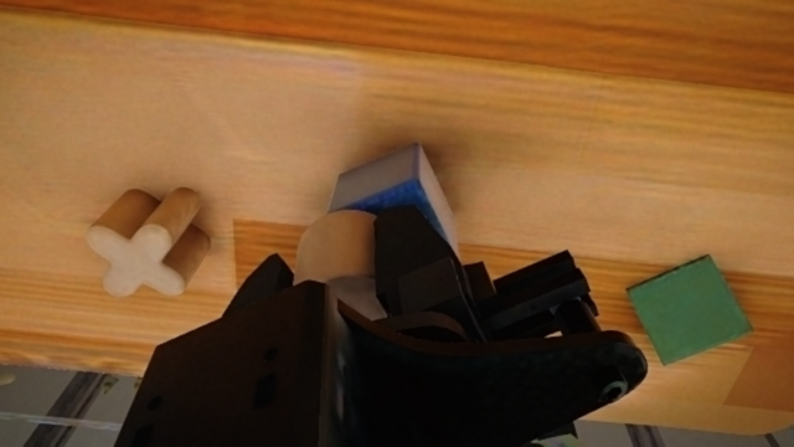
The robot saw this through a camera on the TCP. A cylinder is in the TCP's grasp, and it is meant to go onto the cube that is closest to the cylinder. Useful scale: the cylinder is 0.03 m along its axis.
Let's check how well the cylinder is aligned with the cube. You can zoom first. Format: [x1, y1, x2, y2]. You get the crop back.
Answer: [240, 27, 660, 447]
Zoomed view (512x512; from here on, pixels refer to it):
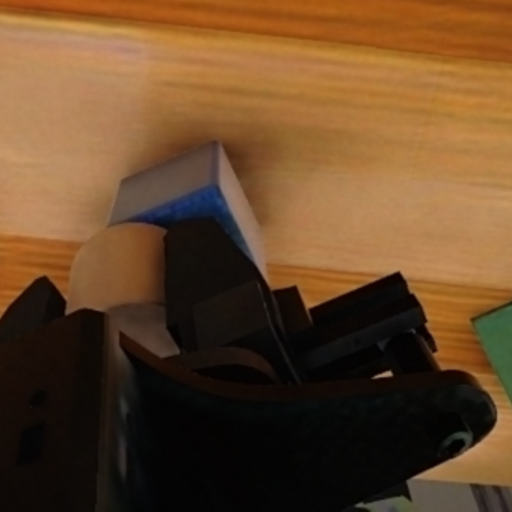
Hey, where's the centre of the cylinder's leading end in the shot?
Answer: (135,277)
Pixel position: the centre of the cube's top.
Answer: (187,265)
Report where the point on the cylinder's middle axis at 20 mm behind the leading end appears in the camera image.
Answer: (136,331)
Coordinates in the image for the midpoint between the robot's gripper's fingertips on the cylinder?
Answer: (132,287)
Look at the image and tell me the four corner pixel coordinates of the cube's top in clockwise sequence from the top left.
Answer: (99,234), (217,186), (271,294), (161,334)
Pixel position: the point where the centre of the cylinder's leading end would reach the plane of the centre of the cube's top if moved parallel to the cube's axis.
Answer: (136,271)
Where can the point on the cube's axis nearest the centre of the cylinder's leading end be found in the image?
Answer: (186,270)
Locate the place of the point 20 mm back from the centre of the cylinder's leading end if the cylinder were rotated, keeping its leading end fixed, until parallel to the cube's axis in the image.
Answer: (123,331)
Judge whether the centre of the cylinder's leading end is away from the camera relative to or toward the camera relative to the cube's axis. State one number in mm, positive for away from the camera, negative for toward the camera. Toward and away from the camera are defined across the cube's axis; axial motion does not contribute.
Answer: +4
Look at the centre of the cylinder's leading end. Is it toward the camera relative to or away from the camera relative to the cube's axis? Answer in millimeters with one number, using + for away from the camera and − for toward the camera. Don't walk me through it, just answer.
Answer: +4
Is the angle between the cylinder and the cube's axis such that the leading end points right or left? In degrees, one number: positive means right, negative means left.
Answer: -7
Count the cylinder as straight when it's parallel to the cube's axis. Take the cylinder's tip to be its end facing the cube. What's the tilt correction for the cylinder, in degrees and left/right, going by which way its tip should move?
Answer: 7° right
